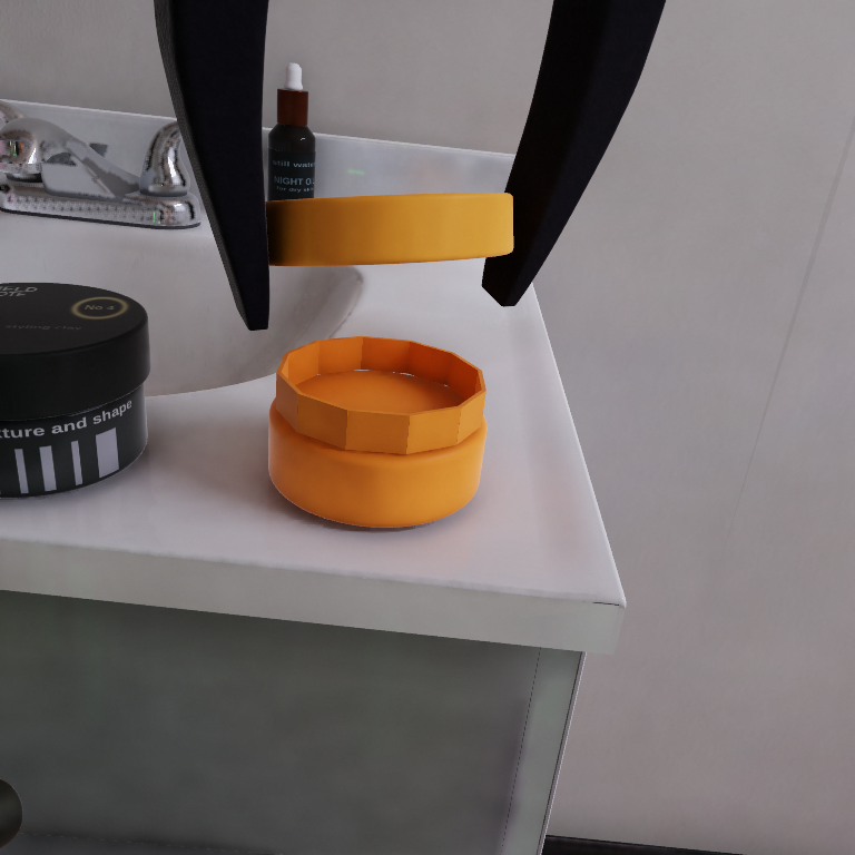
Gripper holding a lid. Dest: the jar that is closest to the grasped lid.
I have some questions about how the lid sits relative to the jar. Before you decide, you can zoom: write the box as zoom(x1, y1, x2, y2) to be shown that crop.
zoom(120, 70, 620, 570)
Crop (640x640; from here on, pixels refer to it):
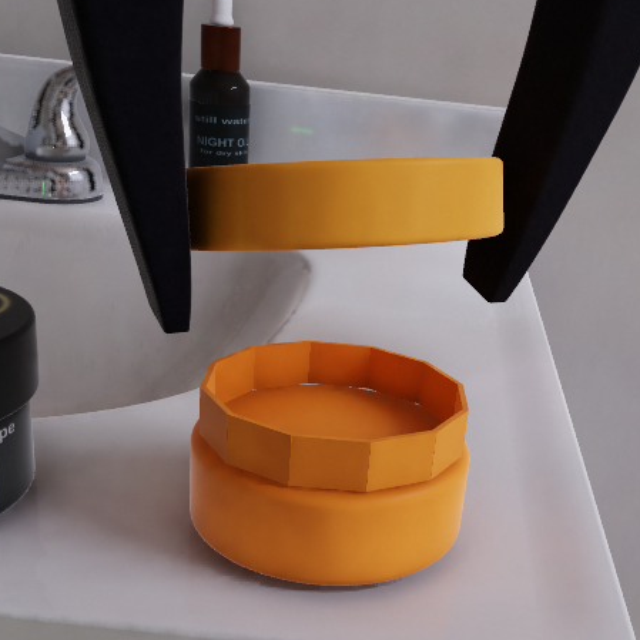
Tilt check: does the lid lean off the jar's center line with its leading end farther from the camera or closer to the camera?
Closer
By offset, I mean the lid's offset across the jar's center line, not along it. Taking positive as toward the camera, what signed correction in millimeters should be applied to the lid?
-8 mm
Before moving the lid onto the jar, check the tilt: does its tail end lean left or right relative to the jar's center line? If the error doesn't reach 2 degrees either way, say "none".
Left
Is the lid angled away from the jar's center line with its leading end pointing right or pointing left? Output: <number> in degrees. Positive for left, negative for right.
-7
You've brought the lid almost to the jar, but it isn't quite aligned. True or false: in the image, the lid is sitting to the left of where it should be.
True
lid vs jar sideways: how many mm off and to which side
2 mm, left
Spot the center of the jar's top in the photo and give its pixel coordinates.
[336, 384]
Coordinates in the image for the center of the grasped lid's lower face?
[338, 239]
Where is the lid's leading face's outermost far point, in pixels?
[343, 232]
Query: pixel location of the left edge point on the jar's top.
[200, 373]
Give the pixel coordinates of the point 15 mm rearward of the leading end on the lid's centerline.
[335, 170]
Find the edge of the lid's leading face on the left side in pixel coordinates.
[173, 246]
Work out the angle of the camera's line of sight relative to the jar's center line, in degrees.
68 degrees
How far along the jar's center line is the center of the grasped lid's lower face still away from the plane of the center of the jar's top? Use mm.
38 mm
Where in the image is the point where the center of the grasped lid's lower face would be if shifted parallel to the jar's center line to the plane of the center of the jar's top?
[327, 395]
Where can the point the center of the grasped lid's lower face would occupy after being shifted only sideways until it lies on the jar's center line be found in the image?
[348, 232]
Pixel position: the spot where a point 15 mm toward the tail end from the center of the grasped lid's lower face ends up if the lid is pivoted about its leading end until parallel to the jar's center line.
[343, 171]
